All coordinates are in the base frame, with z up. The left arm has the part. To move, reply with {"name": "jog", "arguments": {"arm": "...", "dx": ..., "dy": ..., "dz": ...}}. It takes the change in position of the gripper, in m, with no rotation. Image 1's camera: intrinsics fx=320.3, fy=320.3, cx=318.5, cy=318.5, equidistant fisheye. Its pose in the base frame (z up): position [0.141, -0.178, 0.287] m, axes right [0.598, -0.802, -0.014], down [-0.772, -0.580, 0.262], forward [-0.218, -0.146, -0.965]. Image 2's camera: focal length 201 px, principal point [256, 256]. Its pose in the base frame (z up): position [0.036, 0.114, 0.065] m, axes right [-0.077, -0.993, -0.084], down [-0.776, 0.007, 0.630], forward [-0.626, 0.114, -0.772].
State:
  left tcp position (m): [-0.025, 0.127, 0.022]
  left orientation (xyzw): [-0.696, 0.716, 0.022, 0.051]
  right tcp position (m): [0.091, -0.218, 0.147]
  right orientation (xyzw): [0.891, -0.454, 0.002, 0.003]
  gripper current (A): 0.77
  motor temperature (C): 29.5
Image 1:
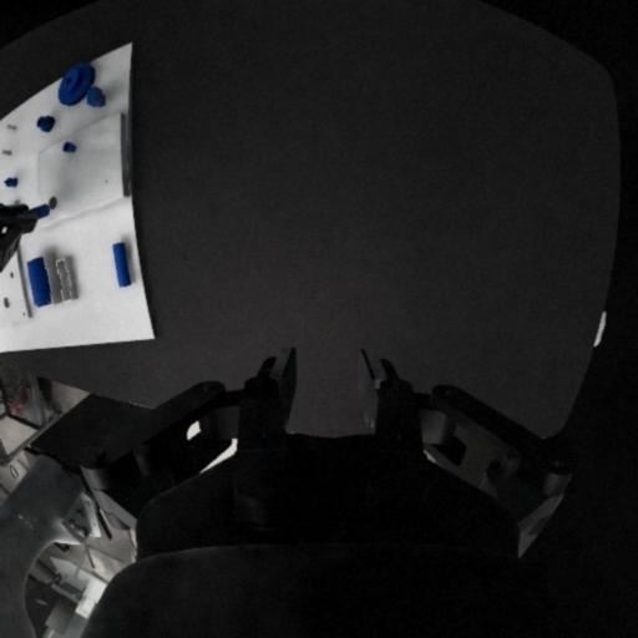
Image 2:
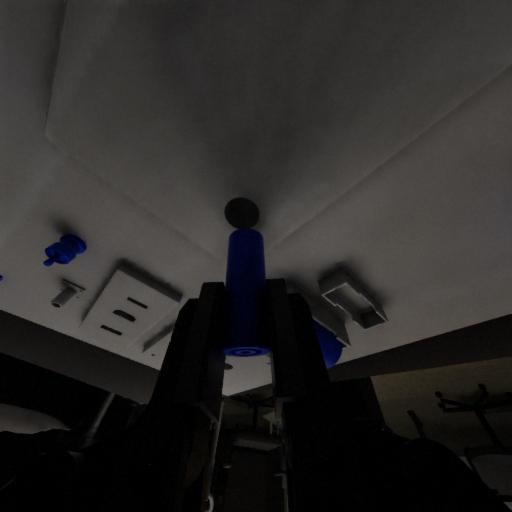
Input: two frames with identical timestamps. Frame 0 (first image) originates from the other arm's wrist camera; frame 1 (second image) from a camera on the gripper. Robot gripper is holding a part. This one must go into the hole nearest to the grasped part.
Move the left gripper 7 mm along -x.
{"name": "jog", "arguments": {"arm": "left", "dx": -0.007, "dy": 0.000, "dz": 0.000}}

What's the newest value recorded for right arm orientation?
[0.891, -0.454, 0.002, 0.003]

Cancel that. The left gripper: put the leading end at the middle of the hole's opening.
{"name": "jog", "arguments": {"arm": "left", "dx": 0.008, "dy": 0.002, "dz": -0.009}}
